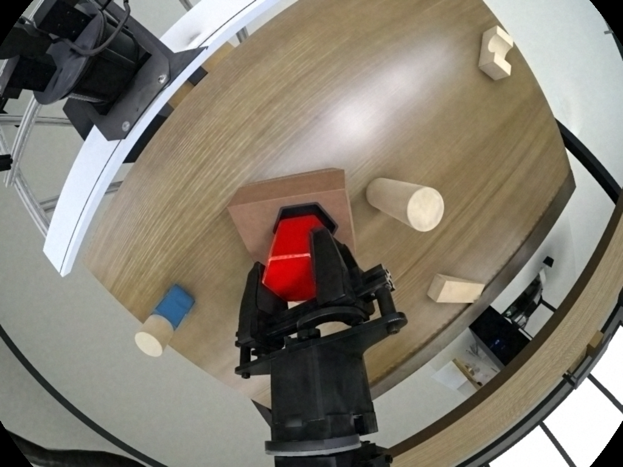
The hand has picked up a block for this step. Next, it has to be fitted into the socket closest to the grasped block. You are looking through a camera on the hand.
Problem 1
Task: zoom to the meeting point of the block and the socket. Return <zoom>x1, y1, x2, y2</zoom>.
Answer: <zoom>210, 170, 360, 320</zoom>
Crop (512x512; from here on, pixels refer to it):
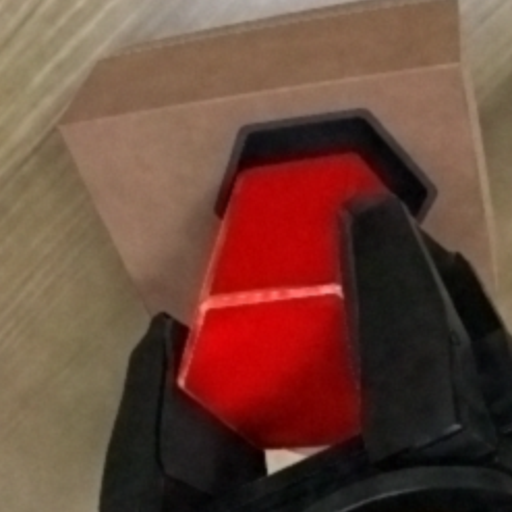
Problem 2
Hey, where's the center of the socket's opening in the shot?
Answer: (323, 201)
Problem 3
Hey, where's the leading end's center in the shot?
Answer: (316, 236)
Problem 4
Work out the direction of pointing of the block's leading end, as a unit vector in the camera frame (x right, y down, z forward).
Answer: [0.07, -0.57, 0.82]
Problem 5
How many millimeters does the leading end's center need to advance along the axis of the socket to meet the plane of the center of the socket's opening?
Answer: 8.6 mm
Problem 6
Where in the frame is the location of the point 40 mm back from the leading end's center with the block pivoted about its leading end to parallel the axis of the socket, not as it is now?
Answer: (287, 392)
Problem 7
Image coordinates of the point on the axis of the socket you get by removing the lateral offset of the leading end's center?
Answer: (318, 228)
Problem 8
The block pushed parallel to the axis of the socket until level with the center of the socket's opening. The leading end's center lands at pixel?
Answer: (321, 209)
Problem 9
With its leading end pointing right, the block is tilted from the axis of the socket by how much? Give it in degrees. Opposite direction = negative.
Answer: -0.9
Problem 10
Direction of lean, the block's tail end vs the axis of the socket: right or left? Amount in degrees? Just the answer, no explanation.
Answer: Right, 0.9°
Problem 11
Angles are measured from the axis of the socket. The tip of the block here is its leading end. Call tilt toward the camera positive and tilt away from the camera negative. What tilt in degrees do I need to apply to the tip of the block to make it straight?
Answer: +4.9°
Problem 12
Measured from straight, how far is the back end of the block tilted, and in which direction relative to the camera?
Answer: 4.9°, toward the camera
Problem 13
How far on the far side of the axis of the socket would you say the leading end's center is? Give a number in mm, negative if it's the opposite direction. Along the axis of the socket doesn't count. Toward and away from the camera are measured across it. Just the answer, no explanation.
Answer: 2.3
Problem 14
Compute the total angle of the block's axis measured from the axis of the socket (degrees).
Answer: 4.9°
